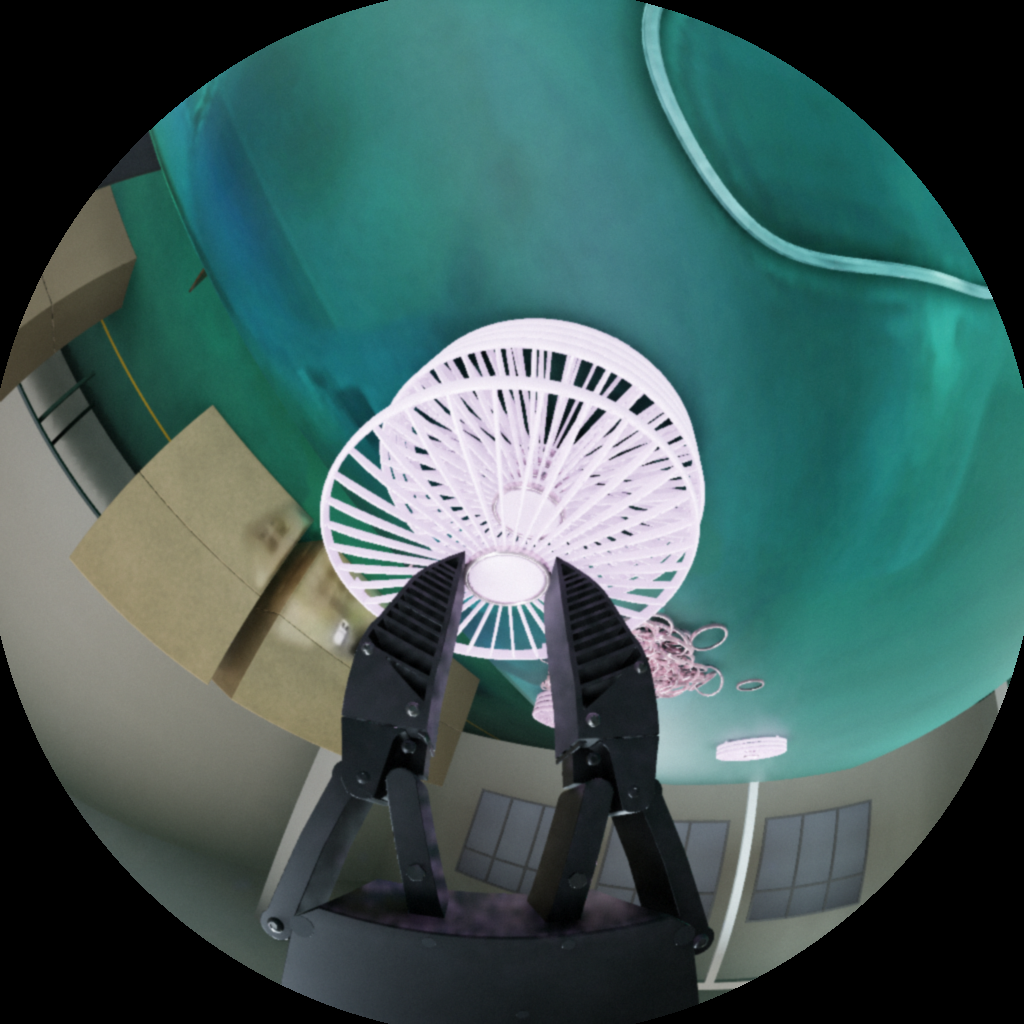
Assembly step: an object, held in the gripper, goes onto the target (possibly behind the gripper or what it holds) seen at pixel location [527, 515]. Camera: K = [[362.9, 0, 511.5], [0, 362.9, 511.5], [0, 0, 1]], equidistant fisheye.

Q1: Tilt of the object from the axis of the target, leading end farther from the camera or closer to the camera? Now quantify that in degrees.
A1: 8 degrees farther

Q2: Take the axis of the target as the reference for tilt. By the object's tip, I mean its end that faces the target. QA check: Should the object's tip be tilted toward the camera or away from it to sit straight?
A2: The tip should be tilted 8° toward the camera.

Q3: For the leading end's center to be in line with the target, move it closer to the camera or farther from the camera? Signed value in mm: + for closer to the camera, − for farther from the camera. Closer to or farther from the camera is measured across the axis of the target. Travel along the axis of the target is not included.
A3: 2

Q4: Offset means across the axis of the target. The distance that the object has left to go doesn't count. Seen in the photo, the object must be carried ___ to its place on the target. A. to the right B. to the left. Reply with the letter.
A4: A

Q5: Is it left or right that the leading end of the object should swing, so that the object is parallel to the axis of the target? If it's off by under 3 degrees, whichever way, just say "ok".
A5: Right

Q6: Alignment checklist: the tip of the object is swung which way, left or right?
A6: left
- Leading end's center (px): (508, 556)
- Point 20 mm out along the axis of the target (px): (514, 553)
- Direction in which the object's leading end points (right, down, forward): [0.03, -0.65, 0.76]
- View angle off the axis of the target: 48 degrees
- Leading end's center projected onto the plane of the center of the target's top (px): (521, 517)
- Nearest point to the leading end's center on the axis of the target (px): (514, 555)
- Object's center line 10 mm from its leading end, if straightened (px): (500, 578)
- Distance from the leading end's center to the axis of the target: 3 mm
